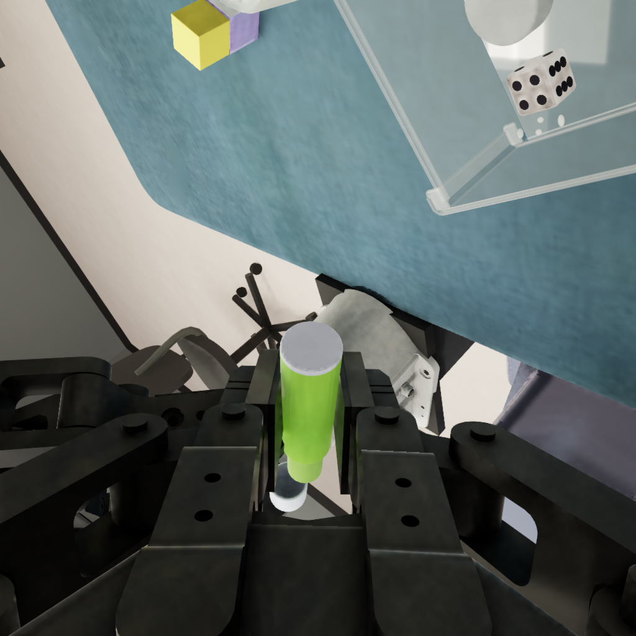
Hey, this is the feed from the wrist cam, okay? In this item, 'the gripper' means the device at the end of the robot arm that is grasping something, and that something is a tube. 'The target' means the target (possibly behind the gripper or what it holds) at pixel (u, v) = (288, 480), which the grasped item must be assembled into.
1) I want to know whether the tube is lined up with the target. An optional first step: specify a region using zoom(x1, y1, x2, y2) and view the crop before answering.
zoom(230, 400, 390, 560)
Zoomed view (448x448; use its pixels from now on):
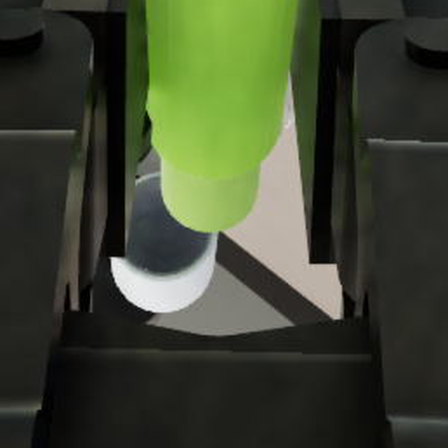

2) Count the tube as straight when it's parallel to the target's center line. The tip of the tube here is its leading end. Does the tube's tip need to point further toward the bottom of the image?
No

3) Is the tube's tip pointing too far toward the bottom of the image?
Yes

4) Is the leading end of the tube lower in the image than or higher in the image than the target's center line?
Lower

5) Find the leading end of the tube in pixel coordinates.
(209, 186)

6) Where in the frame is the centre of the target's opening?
(163, 225)

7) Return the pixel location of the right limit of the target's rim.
(210, 225)

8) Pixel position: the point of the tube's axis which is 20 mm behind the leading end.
(214, 105)

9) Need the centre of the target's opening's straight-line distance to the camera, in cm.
22.1 cm

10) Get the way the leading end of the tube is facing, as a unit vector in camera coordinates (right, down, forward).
[-0.04, 0.63, 0.78]

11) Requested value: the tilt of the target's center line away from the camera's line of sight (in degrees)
15

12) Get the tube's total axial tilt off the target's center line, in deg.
8
